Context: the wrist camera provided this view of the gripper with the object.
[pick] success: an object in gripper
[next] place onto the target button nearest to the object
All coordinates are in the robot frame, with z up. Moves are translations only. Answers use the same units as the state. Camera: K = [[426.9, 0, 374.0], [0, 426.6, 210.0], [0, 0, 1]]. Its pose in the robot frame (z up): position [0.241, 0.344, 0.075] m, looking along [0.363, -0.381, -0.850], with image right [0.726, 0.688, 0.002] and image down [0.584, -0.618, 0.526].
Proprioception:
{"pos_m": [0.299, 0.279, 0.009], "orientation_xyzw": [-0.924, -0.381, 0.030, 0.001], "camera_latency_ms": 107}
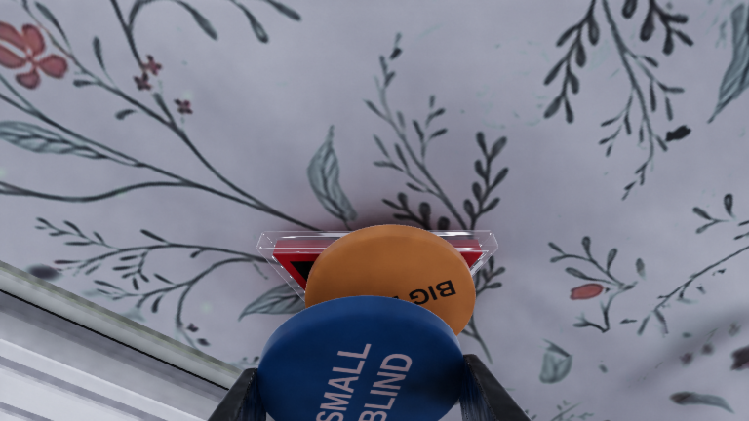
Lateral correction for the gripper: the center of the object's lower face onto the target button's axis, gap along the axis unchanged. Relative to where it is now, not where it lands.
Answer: [0.005, 0.005, 0.000]
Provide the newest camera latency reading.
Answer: 107 ms
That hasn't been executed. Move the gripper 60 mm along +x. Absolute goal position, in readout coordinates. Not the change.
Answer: [0.359, 0.279, 0.009]
